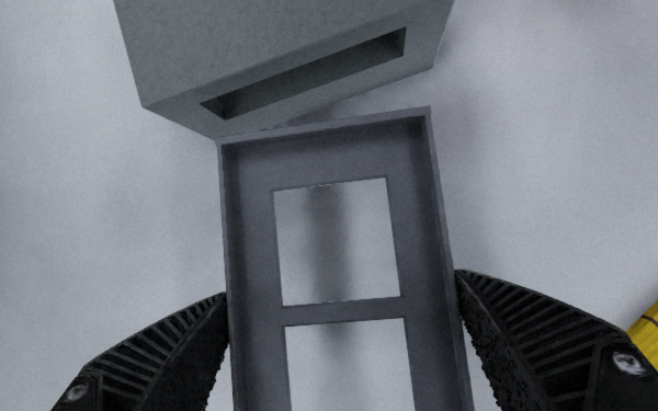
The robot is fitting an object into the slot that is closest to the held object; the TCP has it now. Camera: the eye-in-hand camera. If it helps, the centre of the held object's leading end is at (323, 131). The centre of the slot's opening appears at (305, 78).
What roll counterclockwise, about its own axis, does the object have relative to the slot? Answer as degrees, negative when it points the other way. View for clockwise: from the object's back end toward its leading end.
-1

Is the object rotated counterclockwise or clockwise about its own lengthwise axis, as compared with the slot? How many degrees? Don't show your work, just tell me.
1° clockwise

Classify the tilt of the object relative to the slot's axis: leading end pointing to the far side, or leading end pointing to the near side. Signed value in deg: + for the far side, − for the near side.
3

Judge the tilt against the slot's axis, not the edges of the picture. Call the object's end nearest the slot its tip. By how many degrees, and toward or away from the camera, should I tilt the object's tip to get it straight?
3 degrees, toward the camera.

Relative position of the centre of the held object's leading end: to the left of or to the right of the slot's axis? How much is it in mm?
0 mm

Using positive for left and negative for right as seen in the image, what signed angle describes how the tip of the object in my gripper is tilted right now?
-11°

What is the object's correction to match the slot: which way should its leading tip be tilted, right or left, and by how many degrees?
Left, 11 degrees

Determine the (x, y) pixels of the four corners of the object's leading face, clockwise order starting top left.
(214, 137), (430, 105), (423, 126), (237, 152)

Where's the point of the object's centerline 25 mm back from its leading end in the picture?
(330, 194)

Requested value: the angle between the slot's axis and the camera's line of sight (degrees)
68

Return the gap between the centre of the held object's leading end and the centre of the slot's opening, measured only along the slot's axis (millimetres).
23

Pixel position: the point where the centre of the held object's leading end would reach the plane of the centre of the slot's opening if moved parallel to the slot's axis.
(306, 78)

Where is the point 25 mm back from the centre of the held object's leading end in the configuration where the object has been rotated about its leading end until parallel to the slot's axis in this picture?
(342, 192)
